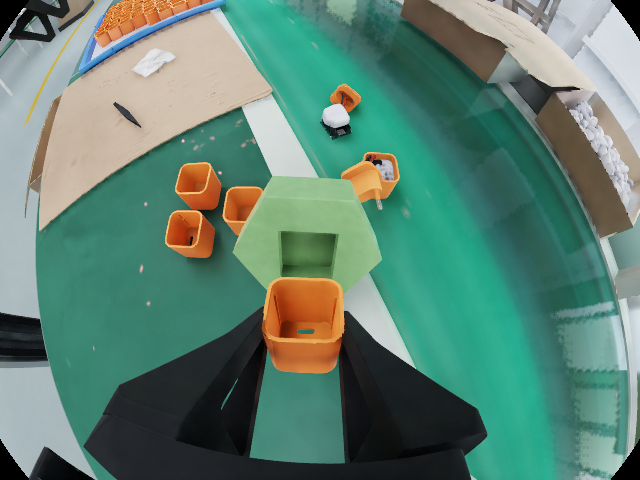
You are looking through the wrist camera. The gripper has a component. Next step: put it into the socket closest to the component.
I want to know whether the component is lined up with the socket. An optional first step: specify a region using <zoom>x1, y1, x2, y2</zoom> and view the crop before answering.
<zoom>190, 200, 410, 420</zoom>
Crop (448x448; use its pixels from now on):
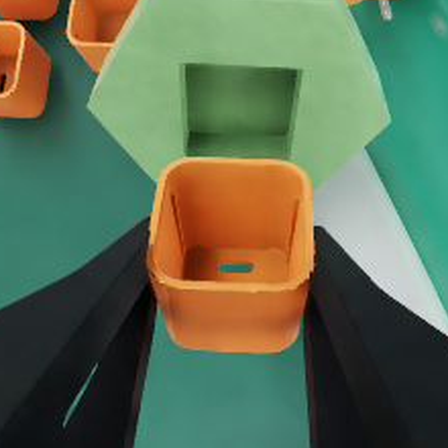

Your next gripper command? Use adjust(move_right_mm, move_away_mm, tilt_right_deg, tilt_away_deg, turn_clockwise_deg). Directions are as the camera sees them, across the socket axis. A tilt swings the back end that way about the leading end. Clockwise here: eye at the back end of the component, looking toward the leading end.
adjust(-0.6, 1.8, 1, -2, 2)

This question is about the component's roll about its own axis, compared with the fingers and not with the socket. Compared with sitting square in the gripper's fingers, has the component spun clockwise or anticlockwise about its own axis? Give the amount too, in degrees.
anticlockwise, 2°
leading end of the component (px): (236, 205)
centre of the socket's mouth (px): (238, 116)
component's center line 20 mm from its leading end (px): (232, 277)
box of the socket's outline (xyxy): [178, 62, 303, 162]
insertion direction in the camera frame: [0.00, -0.62, 0.79]
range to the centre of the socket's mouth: 15.3 cm
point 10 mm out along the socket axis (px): (237, 141)
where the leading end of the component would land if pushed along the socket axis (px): (240, 112)
